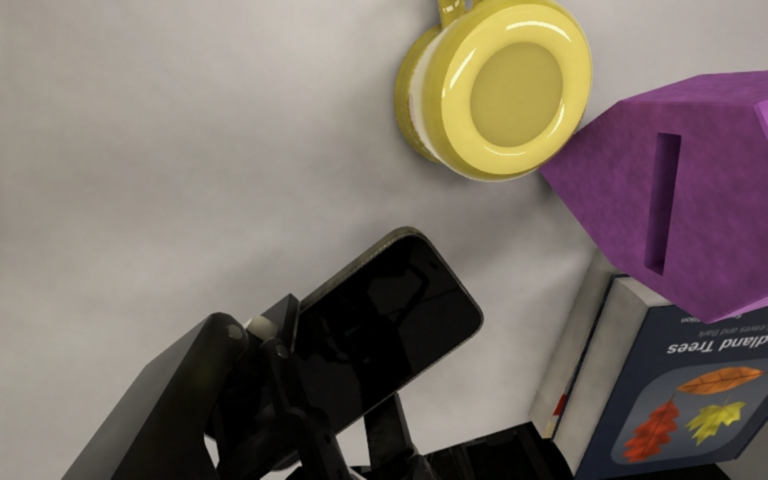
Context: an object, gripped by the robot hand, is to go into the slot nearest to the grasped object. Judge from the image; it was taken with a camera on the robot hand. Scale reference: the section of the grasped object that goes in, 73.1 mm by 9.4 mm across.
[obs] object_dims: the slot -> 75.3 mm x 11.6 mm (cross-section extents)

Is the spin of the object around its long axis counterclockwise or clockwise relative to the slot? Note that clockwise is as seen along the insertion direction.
counterclockwise

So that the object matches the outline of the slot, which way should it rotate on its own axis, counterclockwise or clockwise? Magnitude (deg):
clockwise, 2°

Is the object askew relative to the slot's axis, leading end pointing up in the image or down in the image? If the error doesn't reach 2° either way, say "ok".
up

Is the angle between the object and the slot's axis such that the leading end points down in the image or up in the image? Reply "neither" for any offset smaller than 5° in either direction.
up

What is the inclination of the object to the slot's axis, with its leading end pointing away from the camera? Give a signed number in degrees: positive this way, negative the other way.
-7

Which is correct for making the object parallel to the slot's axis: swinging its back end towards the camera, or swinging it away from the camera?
towards

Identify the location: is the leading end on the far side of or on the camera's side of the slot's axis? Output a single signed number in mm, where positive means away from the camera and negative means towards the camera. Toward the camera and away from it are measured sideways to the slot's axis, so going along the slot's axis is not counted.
-4.9

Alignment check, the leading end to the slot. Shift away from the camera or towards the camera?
away

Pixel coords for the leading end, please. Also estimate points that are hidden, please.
(453, 273)

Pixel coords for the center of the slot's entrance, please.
(660, 209)

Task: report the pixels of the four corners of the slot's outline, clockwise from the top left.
(657, 132), (681, 135), (662, 276), (643, 265)

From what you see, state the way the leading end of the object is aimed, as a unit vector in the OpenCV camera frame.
[0.79, -0.61, -0.08]

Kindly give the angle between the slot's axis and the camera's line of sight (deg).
50°

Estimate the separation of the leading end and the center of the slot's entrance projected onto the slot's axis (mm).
107.8 mm

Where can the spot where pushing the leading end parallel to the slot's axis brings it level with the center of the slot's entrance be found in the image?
(667, 206)

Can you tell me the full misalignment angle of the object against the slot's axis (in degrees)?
20°
